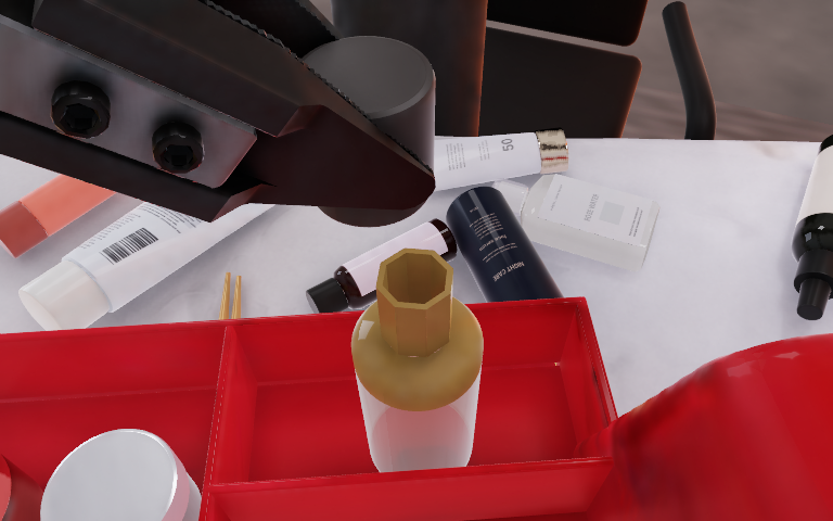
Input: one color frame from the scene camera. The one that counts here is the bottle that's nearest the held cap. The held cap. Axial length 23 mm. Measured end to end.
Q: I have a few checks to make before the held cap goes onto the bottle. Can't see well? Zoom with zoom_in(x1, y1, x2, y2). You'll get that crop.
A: zoom_in(200, 0, 600, 400)
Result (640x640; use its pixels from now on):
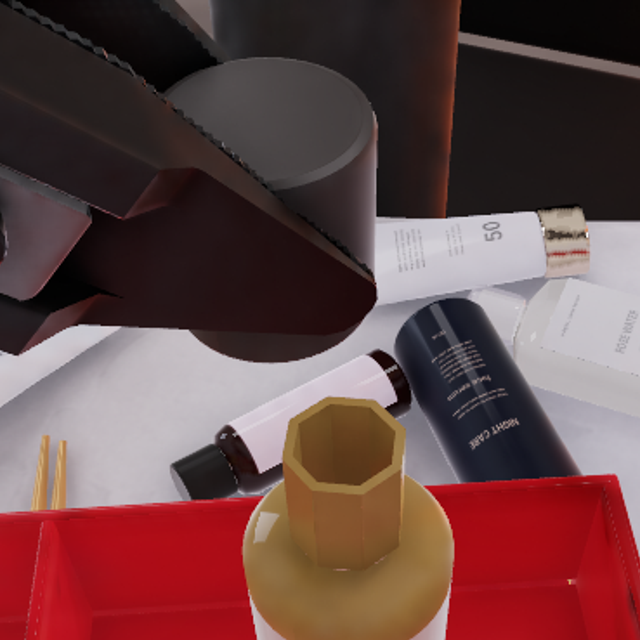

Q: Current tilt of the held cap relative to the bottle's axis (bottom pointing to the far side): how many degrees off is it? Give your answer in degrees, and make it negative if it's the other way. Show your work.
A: Bottom at [275, 294]
20 mm back along its center line: [262, 143]
If it were straight, that would be at [259, 145]
The difference has a component of 2.3 px to the far side
At about 6.45 px/mm, that's 2.3 / 6.45 = 0.4 mm
Its top leans asin(0.4 / 20) = 1° that way, so its bottom points to the near side
So: -1

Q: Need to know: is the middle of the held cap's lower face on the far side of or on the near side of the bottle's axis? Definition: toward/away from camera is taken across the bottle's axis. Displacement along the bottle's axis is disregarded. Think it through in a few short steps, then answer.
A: Bottom at [275, 294], bottle at [343, 443]
Gap along the axis ≈ 32.7 mm
Pushed straight on, it lands at [292, 468]
Its miss has a component of 21.5 px to the near side
Scale that way ≈ 5.92 px/mm
Offset = 21.5 / 5.92 = 3.6 mm
So: near side

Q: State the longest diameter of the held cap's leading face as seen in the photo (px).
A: 199

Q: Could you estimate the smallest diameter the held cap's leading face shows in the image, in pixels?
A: 138

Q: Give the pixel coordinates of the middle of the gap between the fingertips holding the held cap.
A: [339, 244]

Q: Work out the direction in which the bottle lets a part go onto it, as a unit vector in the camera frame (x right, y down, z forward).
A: [0.02, 0.62, 0.78]

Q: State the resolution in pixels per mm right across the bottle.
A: 7.3

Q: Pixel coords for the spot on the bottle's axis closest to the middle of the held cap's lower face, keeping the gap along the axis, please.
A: [337, 267]
